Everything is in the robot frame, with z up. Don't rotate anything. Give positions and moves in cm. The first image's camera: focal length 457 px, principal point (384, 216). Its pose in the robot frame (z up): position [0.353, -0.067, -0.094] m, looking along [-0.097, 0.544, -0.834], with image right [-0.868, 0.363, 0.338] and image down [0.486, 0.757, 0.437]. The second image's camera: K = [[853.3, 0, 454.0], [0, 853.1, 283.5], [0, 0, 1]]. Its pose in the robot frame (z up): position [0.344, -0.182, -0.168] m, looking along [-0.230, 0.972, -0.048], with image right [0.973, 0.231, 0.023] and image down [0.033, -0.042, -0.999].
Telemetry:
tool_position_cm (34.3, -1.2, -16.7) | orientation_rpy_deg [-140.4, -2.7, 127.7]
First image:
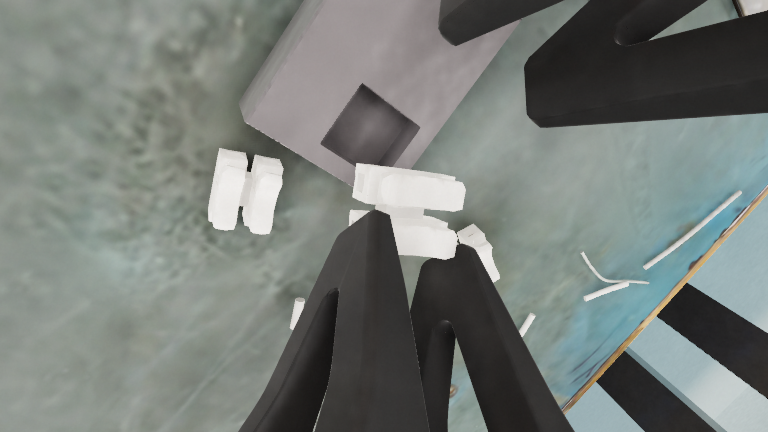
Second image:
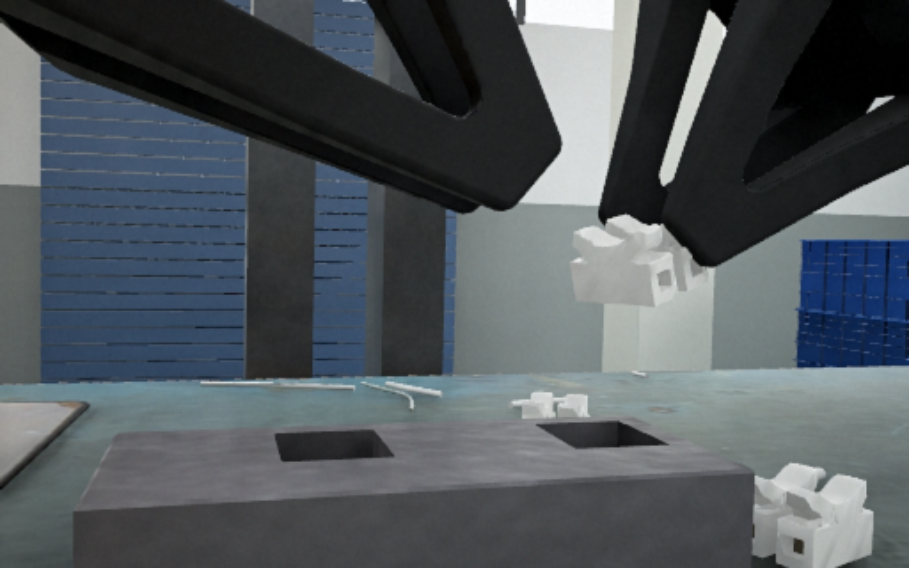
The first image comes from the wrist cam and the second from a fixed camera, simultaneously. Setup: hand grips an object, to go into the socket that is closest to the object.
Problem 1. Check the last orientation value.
[-140.4, -2.7, 127.7]
